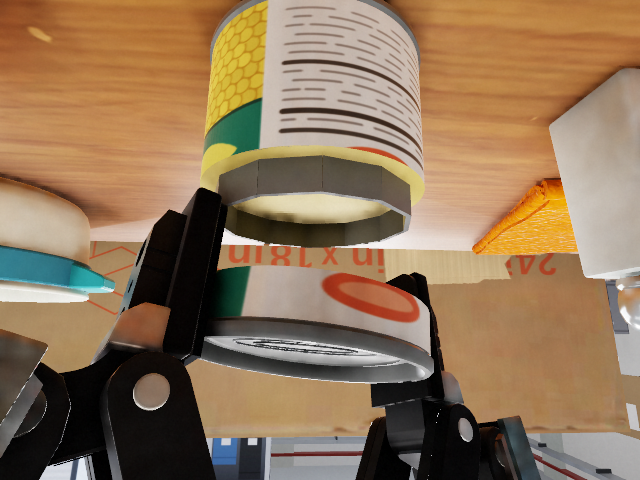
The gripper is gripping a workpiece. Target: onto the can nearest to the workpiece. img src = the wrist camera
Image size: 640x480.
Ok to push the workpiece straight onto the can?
Not yet. Swing the workpiece's rear end 5° to the right and 12° further from the camera, pivoting on its leading end. Then guide it straight on.

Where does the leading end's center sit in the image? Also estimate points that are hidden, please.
(308, 310)

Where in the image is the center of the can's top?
(312, 226)

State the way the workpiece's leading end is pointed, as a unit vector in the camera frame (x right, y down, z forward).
[0.10, -0.89, 0.44]

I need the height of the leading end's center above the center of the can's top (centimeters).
2.35

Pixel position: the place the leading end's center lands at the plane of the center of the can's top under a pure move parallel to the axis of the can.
(310, 227)

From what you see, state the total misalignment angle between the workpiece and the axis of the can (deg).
13
